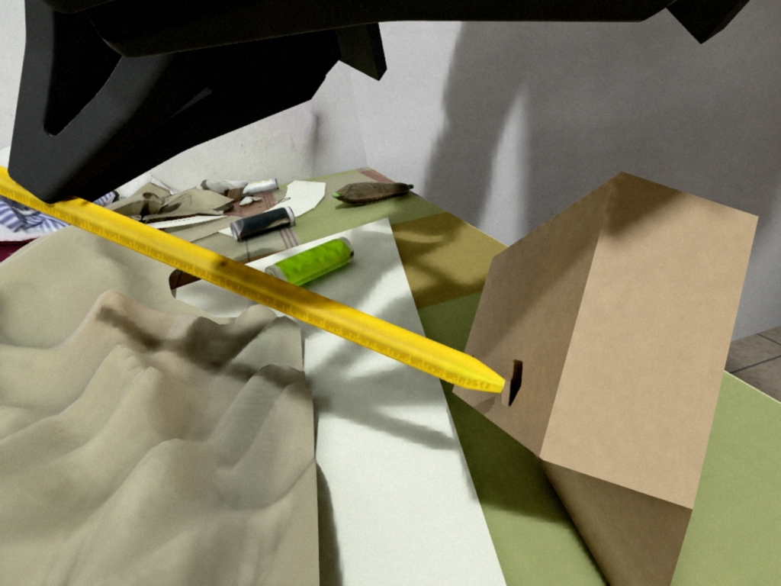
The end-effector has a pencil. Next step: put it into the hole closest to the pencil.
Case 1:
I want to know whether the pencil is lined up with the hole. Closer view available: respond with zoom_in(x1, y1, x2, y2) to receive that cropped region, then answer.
zoom_in(370, 260, 580, 470)
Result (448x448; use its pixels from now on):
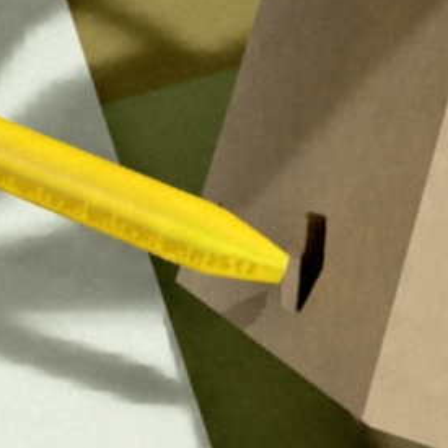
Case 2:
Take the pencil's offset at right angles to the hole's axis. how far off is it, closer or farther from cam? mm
closer, 1.4 mm
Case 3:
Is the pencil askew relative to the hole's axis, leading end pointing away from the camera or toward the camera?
Toward
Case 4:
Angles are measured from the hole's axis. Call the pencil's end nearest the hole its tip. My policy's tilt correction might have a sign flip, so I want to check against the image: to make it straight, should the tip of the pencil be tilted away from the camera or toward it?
The tip should be tilted away from the camera.
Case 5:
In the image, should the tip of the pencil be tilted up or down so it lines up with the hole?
up
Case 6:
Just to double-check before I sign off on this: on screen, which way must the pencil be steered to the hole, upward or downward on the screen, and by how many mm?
Upward, 1.4 mm
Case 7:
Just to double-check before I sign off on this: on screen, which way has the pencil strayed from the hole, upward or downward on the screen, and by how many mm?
Downward, 1.4 mm
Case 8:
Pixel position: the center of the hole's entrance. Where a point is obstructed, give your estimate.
(303, 261)
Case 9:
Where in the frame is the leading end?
(286, 270)
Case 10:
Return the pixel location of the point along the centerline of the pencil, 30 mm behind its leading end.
(13, 158)
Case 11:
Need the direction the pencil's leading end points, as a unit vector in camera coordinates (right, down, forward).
[0.92, 0.36, -0.14]
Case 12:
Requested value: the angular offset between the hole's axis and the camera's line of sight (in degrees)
70°
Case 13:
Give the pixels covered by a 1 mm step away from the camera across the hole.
3.5
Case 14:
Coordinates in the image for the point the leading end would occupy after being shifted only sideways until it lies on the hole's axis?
(285, 255)
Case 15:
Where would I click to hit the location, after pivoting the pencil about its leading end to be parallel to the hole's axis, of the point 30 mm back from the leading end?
(3, 177)
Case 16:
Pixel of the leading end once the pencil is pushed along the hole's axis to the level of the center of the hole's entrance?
(303, 276)
